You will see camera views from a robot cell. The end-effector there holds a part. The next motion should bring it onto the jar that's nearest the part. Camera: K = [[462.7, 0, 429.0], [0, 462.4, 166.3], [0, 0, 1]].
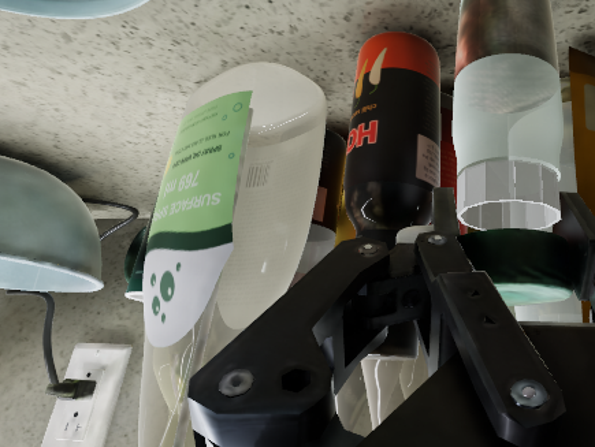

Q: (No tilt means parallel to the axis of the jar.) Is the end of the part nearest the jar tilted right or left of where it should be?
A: left
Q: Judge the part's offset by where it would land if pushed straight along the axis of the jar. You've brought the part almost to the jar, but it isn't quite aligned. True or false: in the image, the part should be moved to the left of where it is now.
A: False
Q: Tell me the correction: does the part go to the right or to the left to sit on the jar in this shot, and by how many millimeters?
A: To the right, 0.8 millimeters
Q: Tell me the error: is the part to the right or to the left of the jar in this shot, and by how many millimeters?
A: To the left, 0.8 millimeters
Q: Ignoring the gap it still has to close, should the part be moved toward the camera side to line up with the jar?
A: Yes
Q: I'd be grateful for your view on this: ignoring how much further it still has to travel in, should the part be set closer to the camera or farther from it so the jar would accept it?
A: closer
